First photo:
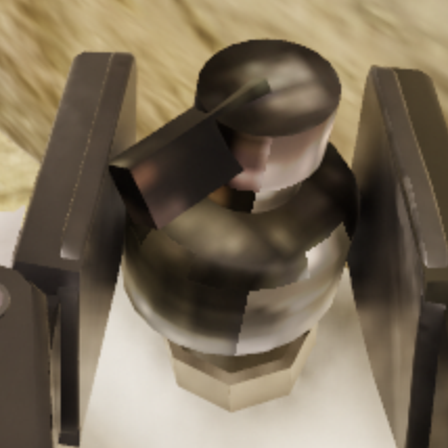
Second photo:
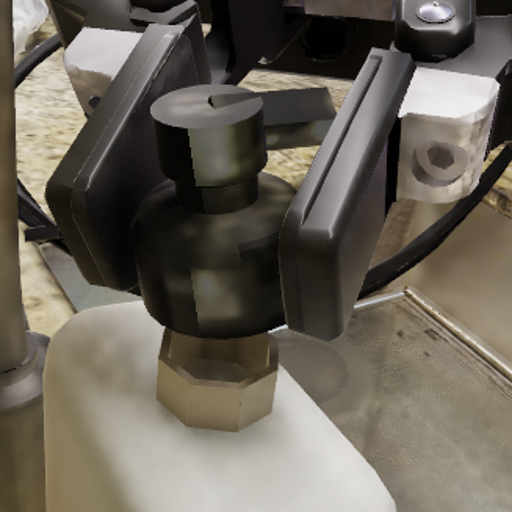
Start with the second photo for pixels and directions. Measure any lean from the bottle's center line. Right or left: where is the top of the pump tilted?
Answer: left
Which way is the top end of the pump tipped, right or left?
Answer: It's tipped left.
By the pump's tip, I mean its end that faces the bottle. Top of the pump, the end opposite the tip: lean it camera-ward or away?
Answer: Away
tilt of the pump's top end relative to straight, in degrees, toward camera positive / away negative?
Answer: +6°
